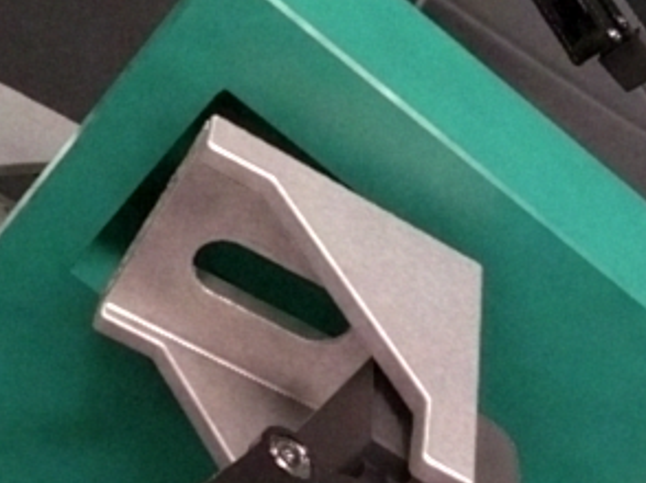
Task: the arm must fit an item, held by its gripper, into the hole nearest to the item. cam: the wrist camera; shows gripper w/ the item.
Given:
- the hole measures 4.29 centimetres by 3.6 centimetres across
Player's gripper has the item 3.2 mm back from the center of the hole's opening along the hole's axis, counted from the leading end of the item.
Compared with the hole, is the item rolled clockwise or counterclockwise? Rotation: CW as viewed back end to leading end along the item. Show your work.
Across its leading end, its midline runs from (172, 208) to (409, 332)
Matched to the hole, that would run from (183, 195) to (398, 343)
So it's rolled about 8° counterclockwise
Final answer: Counterclockwise
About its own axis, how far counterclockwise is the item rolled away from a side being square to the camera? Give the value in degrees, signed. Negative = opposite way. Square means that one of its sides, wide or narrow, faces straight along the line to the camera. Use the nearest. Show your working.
Across its leading end, its midline runs from (172, 208) to (409, 332)
Square to the camera, that would run from (161, 240) to (425, 302)
So it's rolled about 18° clockwise
Final answer: -18
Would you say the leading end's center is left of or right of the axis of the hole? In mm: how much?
Right, 3.0 mm
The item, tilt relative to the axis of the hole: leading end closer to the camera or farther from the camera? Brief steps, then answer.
Leading end at (293, 271)
30 mm back along its center line: (256, 429)
If it were straight, that would be at (256, 397)
The difference has a component of 33.2 px farther from the camera
At about 7.22 px/mm, that's 33.2 / 7.22 = 4.6 mm
Its back end leans asin(4.6 / 30) = 9° that way, so its leading end points closer to the camera
Final answer: Closer
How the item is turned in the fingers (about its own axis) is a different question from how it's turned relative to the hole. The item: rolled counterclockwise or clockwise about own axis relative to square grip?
Counterclockwise
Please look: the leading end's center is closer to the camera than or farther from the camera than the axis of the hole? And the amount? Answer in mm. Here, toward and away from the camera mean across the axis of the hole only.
Closer, 4.0 mm
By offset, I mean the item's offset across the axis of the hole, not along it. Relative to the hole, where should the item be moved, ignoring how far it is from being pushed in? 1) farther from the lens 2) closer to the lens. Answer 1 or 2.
1
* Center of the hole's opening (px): (268, 278)
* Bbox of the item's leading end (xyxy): [160, 187, 425, 350]
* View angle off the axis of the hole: 30 degrees
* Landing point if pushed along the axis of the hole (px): (297, 260)
